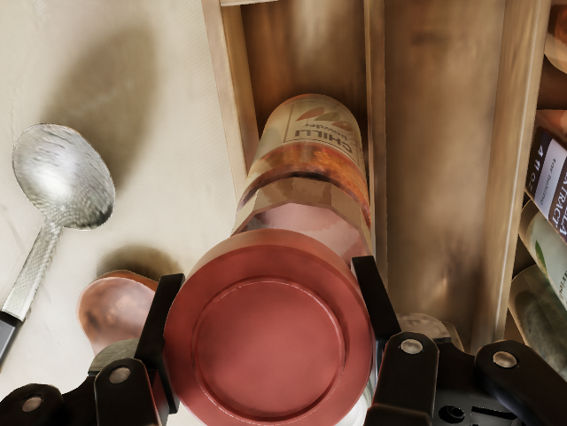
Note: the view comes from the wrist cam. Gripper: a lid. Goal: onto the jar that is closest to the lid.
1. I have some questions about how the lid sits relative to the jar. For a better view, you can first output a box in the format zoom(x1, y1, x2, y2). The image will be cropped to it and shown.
zoom(110, 76, 460, 426)
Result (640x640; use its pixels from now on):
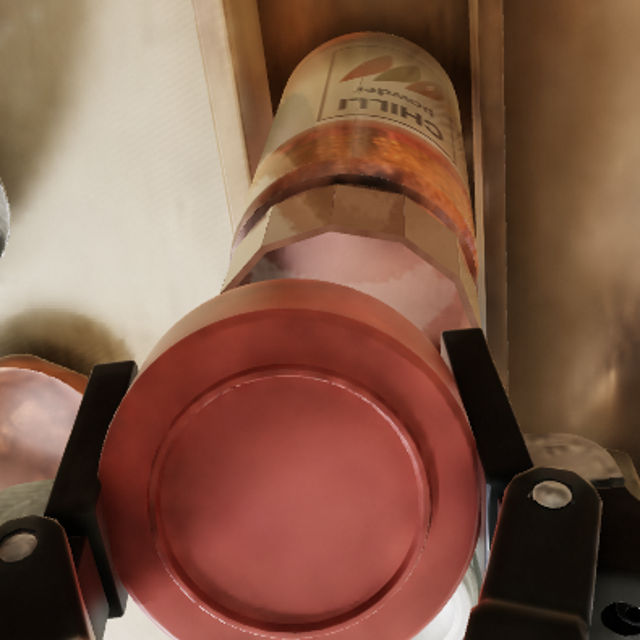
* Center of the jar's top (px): [345, 343]
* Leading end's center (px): [295, 450]
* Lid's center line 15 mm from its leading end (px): [291, 488]
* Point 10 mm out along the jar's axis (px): [342, 376]
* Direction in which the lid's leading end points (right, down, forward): [0.01, -0.14, 0.99]

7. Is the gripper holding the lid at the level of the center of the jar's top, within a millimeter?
No
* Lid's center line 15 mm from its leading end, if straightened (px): [284, 520]
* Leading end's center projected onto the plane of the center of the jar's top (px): [310, 353]

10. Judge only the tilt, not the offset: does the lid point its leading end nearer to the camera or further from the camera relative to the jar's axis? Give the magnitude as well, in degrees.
21.7 degrees further
